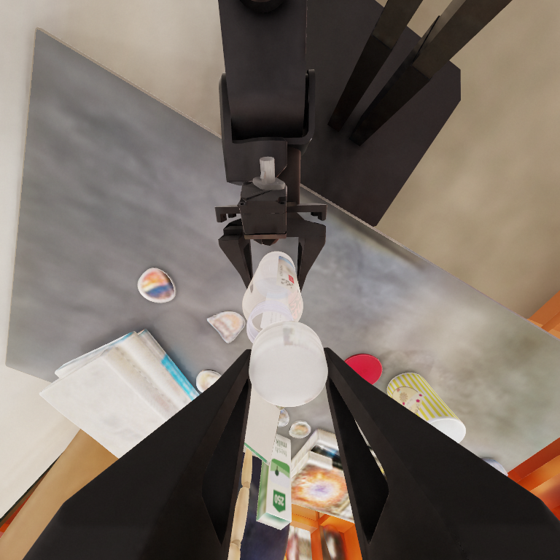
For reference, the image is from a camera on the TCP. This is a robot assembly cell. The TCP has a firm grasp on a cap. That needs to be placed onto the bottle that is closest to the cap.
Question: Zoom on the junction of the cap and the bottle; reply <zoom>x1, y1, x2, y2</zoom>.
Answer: <zoom>210, 260, 350, 400</zoom>
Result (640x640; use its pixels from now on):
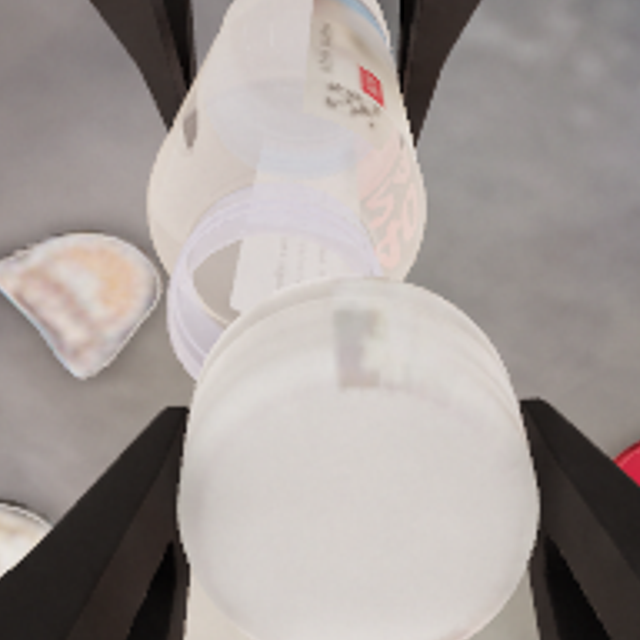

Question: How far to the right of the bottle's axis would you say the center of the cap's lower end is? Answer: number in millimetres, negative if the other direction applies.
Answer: +11.9

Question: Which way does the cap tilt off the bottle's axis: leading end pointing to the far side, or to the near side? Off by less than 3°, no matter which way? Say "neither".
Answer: far side

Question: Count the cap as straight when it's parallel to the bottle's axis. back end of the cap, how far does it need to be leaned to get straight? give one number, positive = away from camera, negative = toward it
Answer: +5°

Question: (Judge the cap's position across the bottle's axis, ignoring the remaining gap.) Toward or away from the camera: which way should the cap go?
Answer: Away from the camera

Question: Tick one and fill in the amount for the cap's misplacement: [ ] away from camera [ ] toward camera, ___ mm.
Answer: Toward camera, 4.0 mm
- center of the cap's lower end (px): (353, 418)
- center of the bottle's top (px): (274, 325)
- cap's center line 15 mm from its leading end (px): (356, 496)
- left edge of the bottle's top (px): (166, 320)
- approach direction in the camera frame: [0.01, -0.31, 0.95]
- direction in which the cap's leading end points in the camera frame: [0.01, -0.22, 0.98]
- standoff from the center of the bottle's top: 26.8 mm
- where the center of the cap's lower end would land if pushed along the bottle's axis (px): (348, 306)
